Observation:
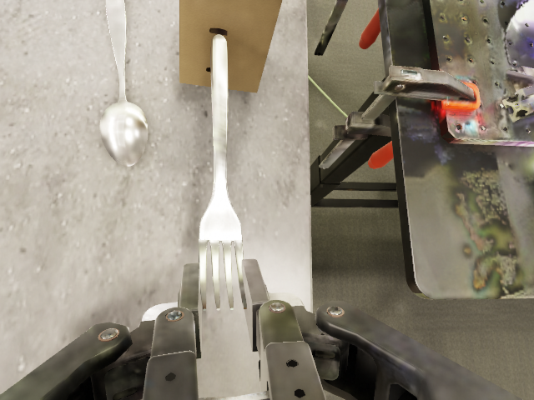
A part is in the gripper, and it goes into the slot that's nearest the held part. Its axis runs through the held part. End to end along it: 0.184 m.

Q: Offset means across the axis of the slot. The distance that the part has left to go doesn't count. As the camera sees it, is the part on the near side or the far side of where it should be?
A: the near side
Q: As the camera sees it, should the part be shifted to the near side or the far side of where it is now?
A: the far side
